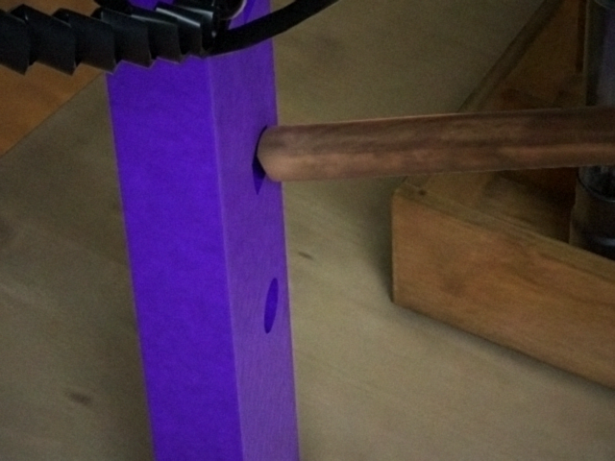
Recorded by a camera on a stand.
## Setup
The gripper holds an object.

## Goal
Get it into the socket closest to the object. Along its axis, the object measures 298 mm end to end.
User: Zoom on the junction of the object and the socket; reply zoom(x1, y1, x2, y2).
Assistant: zoom(200, 40, 450, 290)
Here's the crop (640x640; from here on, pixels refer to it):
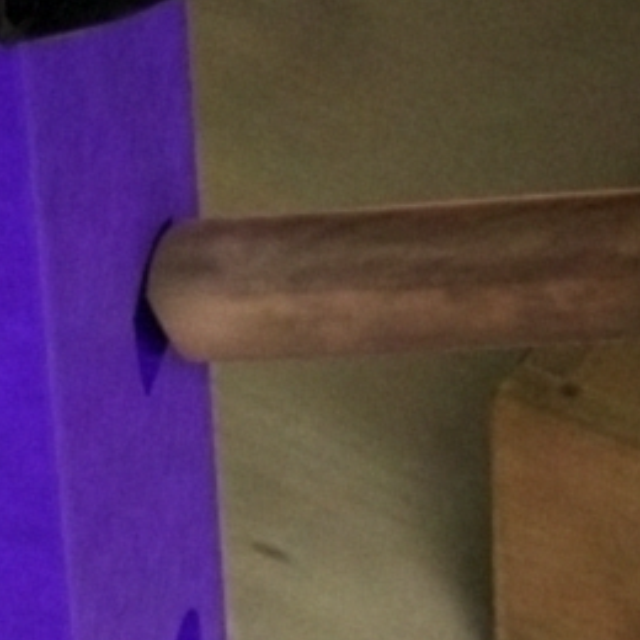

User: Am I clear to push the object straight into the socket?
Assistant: Not yet. Swing the object's back end 9° toward the bottom of the picture and 16° away from the viewer, pivoting on its leading end. Move the object 0.002 m toward the bottom of the picture. Then push it straight in.

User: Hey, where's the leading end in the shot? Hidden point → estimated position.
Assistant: (175, 291)

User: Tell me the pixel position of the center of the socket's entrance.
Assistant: (155, 306)

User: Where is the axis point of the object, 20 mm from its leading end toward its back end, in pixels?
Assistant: (341, 284)

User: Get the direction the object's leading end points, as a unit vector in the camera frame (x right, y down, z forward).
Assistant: [-0.89, 0.02, 0.45]

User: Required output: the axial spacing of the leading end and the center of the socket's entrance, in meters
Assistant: 0.002

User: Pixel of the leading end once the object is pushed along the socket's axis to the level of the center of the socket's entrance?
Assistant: (157, 289)

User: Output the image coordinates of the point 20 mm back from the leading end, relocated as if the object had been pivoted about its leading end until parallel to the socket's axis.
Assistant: (356, 316)
